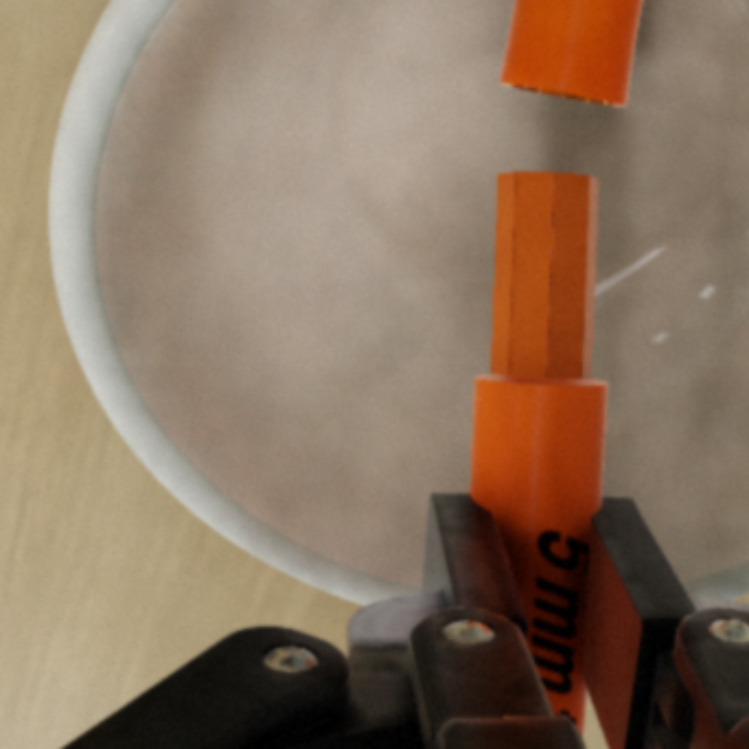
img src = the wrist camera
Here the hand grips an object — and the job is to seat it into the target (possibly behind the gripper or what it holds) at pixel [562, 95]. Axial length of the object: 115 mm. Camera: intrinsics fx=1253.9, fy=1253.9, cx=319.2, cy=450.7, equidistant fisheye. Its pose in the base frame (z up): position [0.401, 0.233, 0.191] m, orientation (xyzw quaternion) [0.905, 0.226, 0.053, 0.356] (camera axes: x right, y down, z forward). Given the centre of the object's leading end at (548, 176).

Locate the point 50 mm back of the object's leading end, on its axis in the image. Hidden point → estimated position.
(531, 549)
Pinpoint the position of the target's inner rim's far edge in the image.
(562, 97)
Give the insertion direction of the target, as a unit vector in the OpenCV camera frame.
[0.15, -0.95, -0.27]
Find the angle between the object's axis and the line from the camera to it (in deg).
85°
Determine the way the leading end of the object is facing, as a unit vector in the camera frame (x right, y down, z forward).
[0.03, -0.99, -0.14]
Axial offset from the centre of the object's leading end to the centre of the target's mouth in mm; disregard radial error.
11.2 mm
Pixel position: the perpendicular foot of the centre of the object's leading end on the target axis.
(548, 175)
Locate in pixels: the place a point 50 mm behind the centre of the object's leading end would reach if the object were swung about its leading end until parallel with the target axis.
(479, 531)
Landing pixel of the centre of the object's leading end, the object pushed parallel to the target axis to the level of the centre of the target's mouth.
(562, 93)
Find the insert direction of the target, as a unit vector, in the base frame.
[-0.28, 0.85, -0.45]
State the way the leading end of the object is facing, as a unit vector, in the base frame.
[-0.38, 0.73, -0.56]
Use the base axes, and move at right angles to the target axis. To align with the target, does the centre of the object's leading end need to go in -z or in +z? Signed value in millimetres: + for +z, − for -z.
-4.6
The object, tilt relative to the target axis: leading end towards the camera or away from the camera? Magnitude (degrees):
Away, 7°
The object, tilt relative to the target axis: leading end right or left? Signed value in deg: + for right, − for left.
-9
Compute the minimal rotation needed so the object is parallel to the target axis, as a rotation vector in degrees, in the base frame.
[9, 0, -6]
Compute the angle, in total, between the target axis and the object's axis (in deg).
11°
